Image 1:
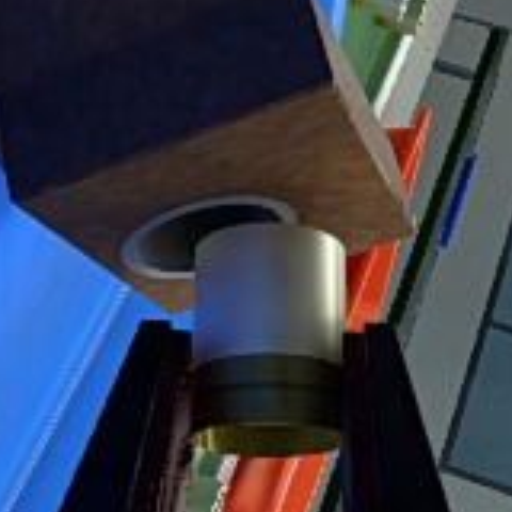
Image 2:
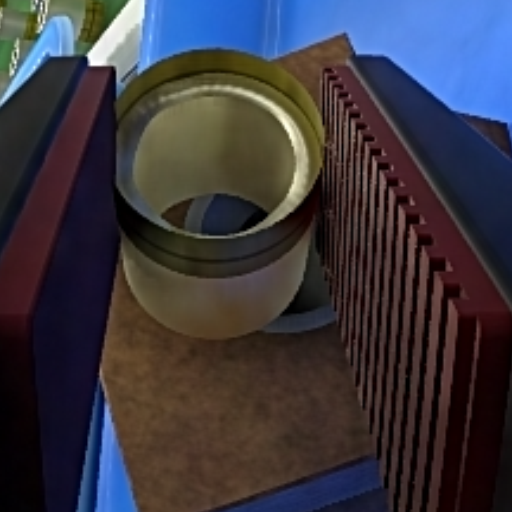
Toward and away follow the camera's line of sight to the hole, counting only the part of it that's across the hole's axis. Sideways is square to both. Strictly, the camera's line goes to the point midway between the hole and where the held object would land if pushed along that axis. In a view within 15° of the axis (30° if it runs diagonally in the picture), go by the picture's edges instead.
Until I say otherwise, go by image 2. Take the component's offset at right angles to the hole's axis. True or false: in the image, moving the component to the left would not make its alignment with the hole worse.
False

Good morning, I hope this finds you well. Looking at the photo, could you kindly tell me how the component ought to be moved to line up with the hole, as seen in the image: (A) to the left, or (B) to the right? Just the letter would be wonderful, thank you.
B

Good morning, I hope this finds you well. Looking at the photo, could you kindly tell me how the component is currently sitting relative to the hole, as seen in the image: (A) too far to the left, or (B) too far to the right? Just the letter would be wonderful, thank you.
A

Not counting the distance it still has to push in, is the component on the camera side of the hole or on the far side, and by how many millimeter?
On the camera side, 1.6 mm.

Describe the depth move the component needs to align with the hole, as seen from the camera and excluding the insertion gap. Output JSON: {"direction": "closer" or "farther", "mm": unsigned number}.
{"direction": "farther", "mm": 1.6}

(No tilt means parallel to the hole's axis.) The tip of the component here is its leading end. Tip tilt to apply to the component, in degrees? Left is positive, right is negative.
-12°
